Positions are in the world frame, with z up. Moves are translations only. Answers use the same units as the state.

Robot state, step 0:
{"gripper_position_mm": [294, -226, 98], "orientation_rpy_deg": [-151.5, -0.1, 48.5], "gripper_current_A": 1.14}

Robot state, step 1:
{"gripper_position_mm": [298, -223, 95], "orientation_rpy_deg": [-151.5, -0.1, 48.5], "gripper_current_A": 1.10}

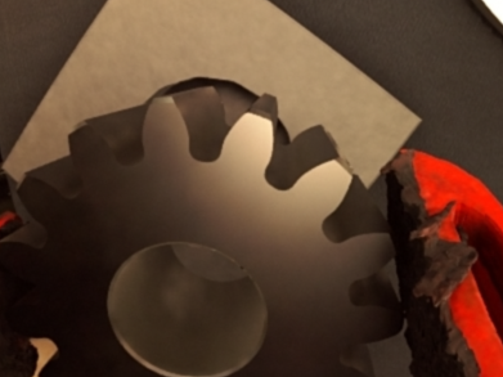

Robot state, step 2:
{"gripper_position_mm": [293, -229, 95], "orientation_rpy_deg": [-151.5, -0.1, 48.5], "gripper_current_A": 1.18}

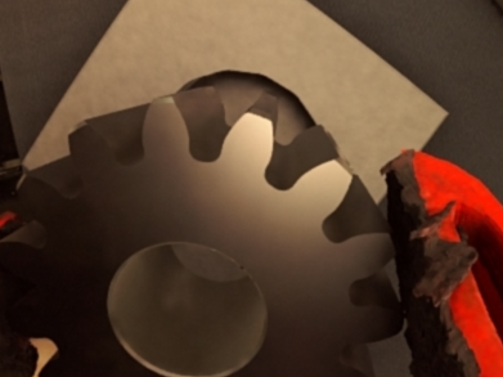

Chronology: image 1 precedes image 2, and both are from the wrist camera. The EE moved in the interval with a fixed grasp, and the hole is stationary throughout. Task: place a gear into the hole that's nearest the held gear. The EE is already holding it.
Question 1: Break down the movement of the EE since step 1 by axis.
[-5, -6, 0]

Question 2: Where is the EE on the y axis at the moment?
-229 mm

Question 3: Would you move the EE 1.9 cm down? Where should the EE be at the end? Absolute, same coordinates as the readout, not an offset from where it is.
[293, -229, 76]
